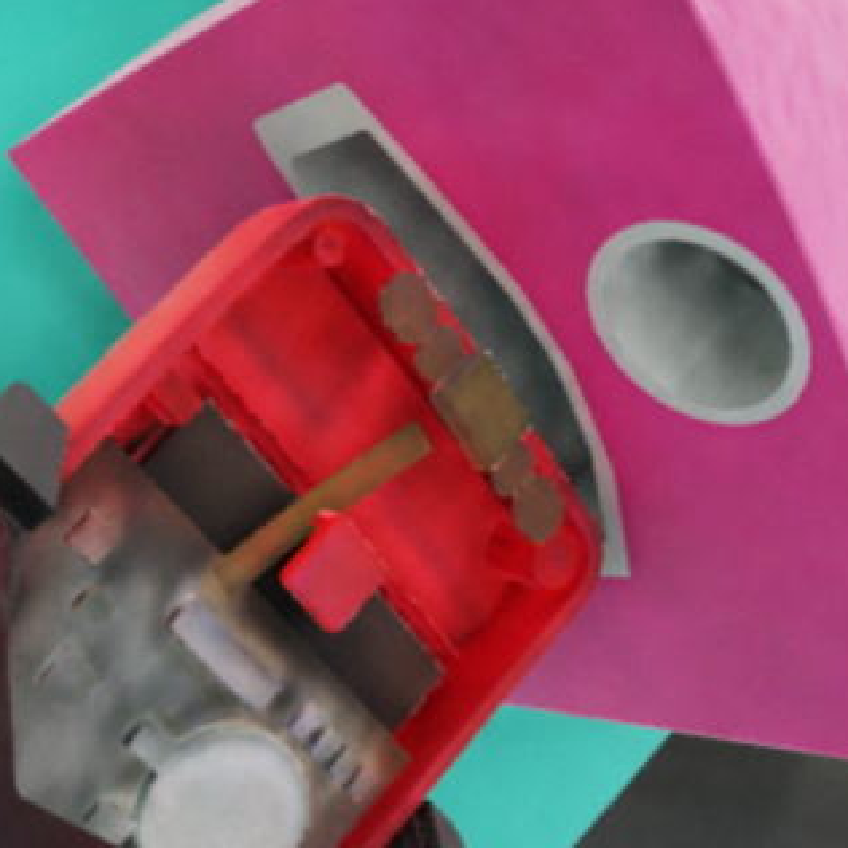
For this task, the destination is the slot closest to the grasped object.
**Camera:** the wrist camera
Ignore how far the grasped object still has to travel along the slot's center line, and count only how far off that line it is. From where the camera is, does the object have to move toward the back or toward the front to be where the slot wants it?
back
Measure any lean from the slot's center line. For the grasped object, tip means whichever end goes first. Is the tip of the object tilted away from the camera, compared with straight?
No
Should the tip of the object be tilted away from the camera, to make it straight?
Yes
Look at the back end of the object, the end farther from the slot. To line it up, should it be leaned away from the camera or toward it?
Toward it
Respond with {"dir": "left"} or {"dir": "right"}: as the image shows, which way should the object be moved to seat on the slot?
{"dir": "left"}
